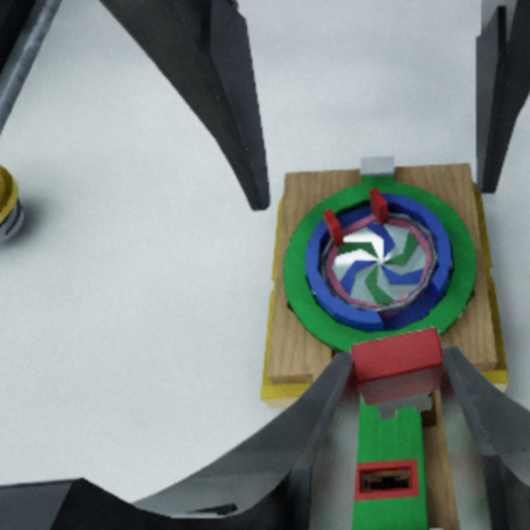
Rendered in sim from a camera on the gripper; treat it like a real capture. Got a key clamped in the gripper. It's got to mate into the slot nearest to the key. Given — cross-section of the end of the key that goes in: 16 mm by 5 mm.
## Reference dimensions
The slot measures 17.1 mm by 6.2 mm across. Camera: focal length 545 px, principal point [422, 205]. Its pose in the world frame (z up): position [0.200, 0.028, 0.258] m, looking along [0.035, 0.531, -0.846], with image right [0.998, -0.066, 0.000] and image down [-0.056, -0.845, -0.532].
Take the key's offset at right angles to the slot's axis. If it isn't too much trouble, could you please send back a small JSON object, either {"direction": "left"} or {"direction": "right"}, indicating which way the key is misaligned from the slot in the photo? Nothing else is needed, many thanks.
{"direction": "right"}
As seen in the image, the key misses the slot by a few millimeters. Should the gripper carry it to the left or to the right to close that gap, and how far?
To the left, 7.5 mm
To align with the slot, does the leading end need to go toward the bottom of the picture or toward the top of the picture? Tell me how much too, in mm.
16.8 mm down
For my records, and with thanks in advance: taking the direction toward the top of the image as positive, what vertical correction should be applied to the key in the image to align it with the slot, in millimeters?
-16.8 mm
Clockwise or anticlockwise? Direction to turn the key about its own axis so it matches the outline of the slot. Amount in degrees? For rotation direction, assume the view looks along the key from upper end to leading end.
9° clockwise
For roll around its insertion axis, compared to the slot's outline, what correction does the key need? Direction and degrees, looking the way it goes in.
Clockwise 9°
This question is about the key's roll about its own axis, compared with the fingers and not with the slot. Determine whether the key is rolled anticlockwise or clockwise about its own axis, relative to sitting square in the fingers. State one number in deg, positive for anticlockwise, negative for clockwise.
10
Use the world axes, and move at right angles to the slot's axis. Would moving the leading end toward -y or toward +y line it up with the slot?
-y
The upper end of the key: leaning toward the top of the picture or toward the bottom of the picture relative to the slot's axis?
up
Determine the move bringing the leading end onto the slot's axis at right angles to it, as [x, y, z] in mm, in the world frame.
[-8.6, -16.3, 0.0]
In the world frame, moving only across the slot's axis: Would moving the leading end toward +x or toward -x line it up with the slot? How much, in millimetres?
8.6 mm -x
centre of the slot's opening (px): [385, 479]
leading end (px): [405, 410]
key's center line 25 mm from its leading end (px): [402, 386]
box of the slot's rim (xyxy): [360, 467, 410, 491]
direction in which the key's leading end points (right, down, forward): [0.01, 0.57, 0.82]
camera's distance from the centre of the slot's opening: 21.6 cm
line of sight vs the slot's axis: 6°
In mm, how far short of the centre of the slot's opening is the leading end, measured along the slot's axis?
Hard to tell from nearly end-on: probably 27 to 50 mm. A side view would settle it.
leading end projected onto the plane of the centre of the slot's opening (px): [407, 428]
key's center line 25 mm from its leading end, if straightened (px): [402, 390]
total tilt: 3°
